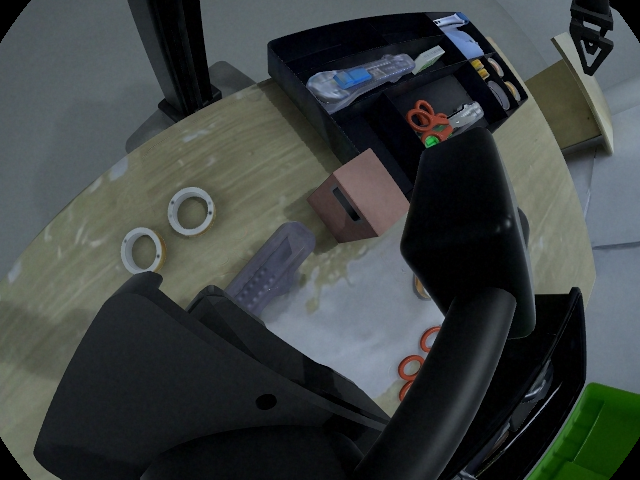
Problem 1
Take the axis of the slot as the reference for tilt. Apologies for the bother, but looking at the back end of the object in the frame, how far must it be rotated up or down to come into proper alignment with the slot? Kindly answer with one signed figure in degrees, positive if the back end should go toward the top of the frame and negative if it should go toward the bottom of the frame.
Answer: +11°

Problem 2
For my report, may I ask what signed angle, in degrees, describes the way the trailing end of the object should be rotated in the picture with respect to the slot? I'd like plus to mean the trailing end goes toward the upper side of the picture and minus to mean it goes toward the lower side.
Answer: +11°

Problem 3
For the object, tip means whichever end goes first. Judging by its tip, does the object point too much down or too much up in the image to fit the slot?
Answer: up

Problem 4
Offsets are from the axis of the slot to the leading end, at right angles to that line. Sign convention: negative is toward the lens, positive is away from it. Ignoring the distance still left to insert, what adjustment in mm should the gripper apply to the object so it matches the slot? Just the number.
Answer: -7.1

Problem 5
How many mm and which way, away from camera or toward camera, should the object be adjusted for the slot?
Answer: 7.1 mm toward the camera.

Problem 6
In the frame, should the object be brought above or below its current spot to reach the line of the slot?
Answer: Below

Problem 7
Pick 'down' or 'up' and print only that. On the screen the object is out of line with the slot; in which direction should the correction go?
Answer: down

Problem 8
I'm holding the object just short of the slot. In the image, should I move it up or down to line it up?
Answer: down
